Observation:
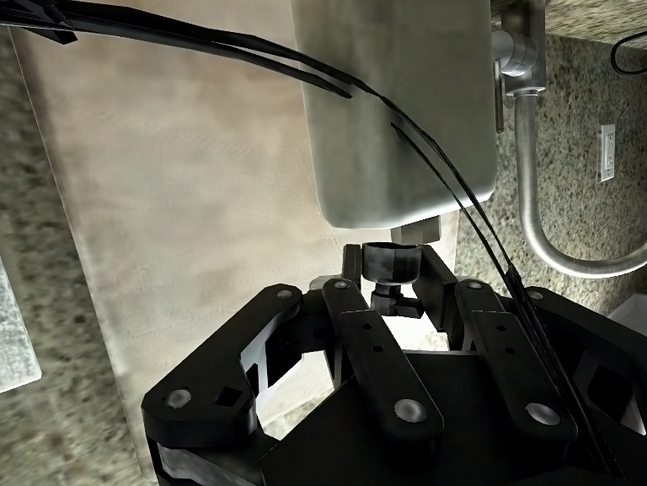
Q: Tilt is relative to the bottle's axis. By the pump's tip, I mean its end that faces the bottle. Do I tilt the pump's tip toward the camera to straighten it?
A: Yes.
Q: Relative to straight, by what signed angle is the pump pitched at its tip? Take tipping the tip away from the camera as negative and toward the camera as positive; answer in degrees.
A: -5°
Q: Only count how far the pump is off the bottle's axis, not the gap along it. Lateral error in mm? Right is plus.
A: -10.3 mm
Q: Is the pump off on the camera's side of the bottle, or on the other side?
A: the other side
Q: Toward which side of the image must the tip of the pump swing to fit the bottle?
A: Left
